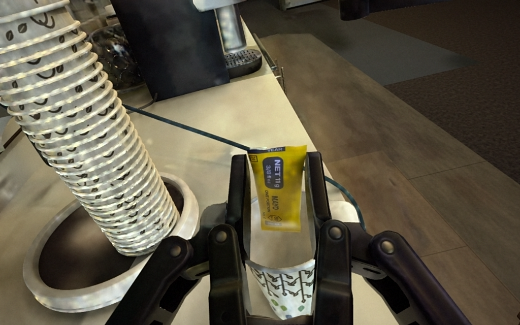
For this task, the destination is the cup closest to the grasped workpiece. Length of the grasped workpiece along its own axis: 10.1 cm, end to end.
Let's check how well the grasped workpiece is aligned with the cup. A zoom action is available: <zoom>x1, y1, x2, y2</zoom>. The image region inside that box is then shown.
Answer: <zoom>170, 35, 460, 325</zoom>
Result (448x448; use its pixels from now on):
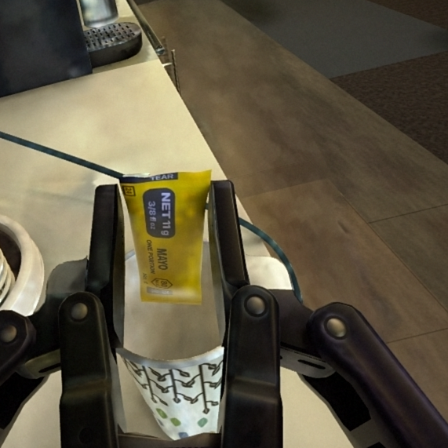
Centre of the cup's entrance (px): x=173, y=291
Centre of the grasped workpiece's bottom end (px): x=171, y=302
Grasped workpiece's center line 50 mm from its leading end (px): x=168, y=251
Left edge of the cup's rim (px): x=98, y=307
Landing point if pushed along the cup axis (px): x=174, y=318
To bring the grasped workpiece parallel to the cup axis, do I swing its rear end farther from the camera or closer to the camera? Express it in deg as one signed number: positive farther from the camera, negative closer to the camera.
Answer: 17
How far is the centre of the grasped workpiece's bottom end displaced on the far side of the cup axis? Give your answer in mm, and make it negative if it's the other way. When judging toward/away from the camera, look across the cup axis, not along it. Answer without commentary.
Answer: -17.6
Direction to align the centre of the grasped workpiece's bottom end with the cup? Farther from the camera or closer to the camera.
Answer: Farther
